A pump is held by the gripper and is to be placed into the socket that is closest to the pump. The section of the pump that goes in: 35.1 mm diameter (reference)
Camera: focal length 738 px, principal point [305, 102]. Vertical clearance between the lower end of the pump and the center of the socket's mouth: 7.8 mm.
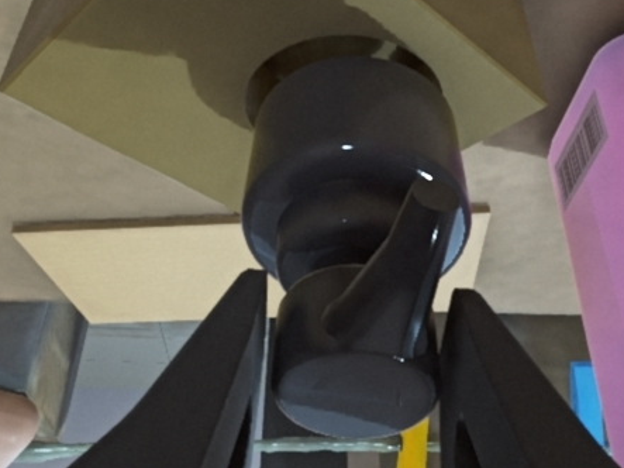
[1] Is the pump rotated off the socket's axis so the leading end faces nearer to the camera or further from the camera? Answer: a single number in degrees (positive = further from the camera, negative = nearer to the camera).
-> 12

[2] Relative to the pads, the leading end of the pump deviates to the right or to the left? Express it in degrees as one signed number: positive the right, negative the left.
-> -2

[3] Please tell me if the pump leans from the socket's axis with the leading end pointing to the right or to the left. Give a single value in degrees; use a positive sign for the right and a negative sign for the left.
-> 1

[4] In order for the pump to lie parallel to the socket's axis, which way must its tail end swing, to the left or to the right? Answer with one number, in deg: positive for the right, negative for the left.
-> 1

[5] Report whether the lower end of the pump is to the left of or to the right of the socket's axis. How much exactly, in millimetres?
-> right, 2.0 mm

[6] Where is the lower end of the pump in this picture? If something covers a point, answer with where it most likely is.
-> [354, 140]

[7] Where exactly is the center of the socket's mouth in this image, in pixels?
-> [343, 106]

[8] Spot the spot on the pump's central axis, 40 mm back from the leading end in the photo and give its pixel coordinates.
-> [355, 334]

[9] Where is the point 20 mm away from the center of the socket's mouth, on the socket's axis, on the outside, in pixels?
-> [344, 198]

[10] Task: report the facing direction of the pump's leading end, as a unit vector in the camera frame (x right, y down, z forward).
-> [0.05, -0.60, 0.80]

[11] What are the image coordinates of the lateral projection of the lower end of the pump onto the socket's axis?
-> [343, 140]

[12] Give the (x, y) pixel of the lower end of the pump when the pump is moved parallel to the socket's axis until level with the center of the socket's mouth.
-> [354, 106]

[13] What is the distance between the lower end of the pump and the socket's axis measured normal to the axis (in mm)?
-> 2.0 mm
